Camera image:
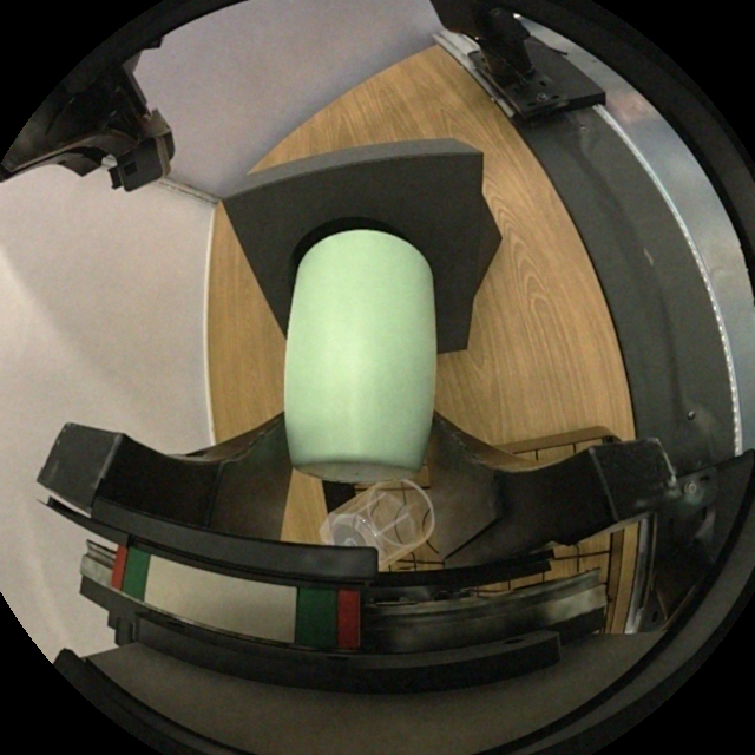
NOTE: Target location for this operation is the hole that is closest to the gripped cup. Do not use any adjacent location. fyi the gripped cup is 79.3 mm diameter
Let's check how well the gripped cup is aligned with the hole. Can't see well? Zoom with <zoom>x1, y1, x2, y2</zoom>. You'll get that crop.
<zoom>180, 20, 640, 480</zoom>
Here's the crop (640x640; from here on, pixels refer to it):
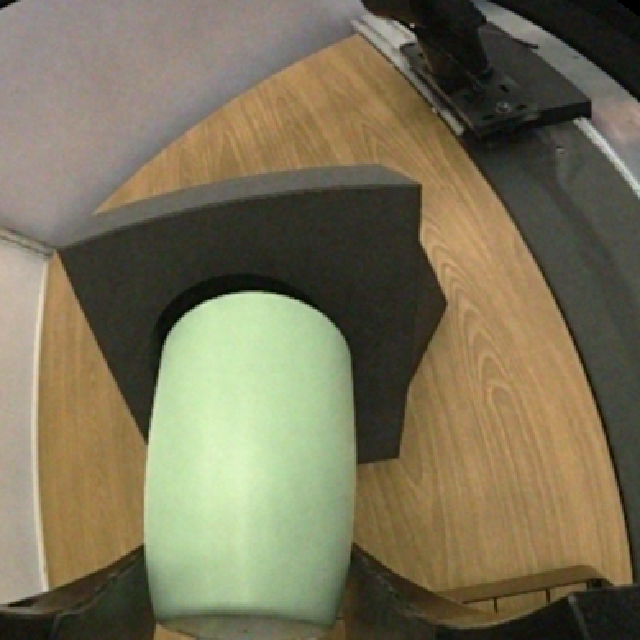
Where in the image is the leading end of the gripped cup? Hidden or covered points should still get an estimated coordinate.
[255, 370]
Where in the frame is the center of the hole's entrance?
[241, 360]
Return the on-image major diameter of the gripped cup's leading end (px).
187
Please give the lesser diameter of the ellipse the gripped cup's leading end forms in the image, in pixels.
136
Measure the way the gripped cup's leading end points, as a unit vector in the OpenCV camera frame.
[0.01, -0.88, 0.48]
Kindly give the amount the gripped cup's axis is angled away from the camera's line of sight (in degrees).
44
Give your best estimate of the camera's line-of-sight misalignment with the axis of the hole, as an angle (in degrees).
34
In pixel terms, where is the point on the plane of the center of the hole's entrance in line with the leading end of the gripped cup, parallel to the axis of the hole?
[254, 358]
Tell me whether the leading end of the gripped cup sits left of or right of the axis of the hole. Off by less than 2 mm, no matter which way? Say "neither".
Right
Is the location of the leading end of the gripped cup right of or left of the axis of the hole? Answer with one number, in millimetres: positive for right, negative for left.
5.7
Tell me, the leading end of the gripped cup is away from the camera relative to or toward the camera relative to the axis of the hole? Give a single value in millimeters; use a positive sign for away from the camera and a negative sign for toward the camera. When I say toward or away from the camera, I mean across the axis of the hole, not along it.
-0.6
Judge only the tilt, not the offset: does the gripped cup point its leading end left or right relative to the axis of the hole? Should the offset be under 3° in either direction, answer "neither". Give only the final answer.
Right
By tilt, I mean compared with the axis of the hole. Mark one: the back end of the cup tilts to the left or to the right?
left
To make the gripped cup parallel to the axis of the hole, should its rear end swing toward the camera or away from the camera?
Toward
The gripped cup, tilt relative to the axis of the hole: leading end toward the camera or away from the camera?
Toward
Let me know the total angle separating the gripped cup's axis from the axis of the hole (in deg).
11
